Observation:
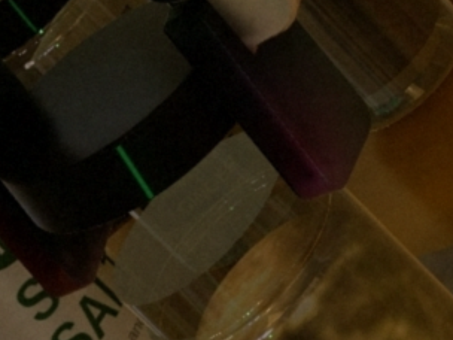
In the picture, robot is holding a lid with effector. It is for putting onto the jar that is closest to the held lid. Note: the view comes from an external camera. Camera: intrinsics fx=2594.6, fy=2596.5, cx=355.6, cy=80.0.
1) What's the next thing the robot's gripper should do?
Swing the lid's rear end 7° toward the bottom of the picture, pivoting on its leading end. Move the lid 3.8 mm toward the bottom of the picture and 4.4 mm to the far side. Then push it straight on.

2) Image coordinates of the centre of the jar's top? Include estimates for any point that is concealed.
(196, 215)

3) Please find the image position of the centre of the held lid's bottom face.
(146, 134)

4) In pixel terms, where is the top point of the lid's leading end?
(254, 44)

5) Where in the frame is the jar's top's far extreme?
(164, 184)

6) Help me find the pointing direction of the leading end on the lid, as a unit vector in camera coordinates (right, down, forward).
[0.54, 0.73, 0.42]

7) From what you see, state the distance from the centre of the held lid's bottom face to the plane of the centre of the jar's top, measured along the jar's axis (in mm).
17.3
